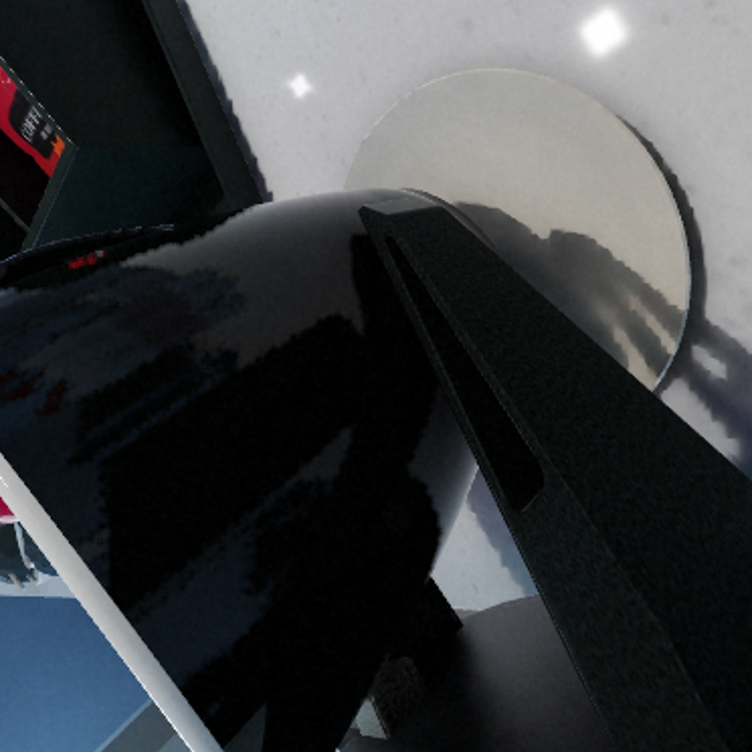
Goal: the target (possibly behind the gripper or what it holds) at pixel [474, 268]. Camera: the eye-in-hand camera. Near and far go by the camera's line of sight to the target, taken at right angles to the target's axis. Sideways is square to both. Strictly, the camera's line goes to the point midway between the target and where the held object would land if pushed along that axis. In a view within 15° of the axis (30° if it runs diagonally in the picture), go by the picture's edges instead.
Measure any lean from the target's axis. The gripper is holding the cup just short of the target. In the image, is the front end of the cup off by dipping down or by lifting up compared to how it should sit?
up
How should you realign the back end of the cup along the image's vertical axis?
Tilt it up
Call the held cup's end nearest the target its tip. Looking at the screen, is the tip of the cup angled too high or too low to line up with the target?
Too high
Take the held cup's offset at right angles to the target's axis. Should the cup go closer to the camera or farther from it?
Closer
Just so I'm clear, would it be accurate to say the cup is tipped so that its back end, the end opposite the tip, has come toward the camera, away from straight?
No
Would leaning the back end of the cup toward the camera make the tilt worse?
No
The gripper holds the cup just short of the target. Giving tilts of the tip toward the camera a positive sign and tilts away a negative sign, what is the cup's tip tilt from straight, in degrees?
+8°
